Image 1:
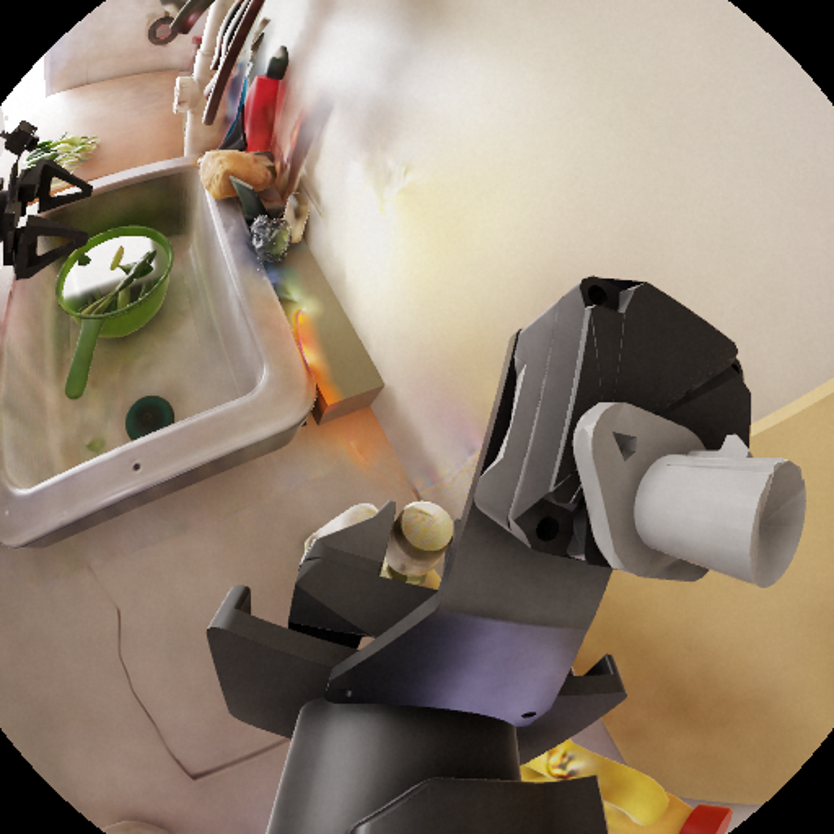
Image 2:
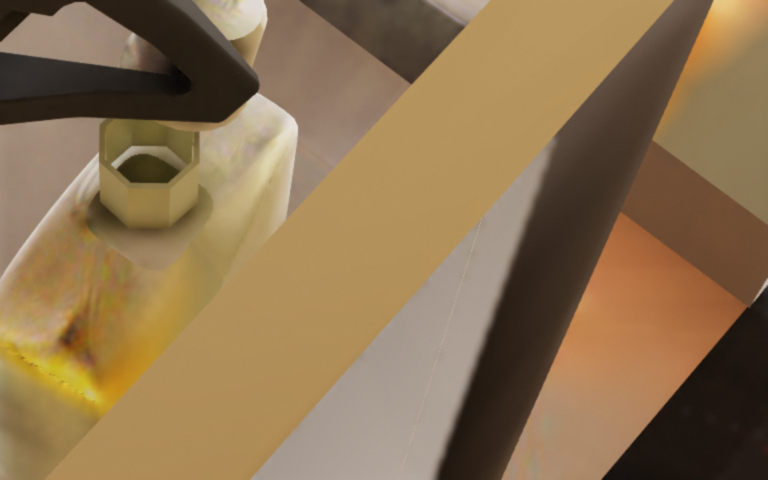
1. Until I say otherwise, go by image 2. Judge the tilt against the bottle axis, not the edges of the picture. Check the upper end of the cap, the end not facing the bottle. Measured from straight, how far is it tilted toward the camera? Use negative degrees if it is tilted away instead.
-13°

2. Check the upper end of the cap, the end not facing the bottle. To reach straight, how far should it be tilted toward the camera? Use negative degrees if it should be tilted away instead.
13°

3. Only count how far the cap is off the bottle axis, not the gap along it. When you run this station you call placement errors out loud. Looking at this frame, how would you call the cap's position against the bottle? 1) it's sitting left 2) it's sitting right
2

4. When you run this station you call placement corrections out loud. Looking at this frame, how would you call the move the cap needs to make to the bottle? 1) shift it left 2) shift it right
1

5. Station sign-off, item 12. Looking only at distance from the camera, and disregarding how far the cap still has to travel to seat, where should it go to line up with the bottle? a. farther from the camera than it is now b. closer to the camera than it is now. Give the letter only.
b

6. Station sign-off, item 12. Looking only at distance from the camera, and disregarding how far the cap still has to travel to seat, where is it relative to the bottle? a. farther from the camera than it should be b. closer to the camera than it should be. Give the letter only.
a

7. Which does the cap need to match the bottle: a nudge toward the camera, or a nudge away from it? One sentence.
It needs a nudge toward the camera.

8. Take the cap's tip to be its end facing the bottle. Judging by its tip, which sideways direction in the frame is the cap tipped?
Left

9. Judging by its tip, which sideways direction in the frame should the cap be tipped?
Right
